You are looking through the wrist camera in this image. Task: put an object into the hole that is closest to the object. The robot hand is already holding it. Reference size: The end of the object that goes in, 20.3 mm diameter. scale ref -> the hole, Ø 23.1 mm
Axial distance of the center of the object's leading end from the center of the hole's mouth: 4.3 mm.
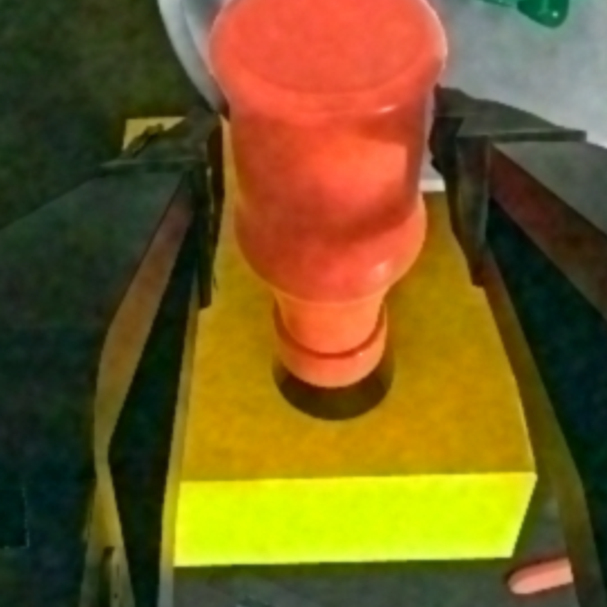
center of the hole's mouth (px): (332, 361)
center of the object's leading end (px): (329, 340)
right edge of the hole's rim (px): (395, 362)
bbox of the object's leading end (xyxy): [275, 293, 384, 390]
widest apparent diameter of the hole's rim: 124 px
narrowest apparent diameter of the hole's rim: 112 px
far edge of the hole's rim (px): (332, 307)
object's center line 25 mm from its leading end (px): (328, 257)
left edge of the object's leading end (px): (275, 339)
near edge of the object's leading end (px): (329, 390)
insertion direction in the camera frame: [0.06, 0.74, 0.67]
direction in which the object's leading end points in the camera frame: [0.06, 0.75, 0.66]
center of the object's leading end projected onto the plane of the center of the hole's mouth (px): (329, 352)
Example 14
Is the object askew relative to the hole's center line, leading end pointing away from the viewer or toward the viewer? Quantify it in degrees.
1° toward
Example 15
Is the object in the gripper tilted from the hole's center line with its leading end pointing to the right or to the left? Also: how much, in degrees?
0°
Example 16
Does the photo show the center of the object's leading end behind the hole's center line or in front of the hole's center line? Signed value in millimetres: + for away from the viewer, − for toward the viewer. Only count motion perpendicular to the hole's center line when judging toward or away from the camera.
+2
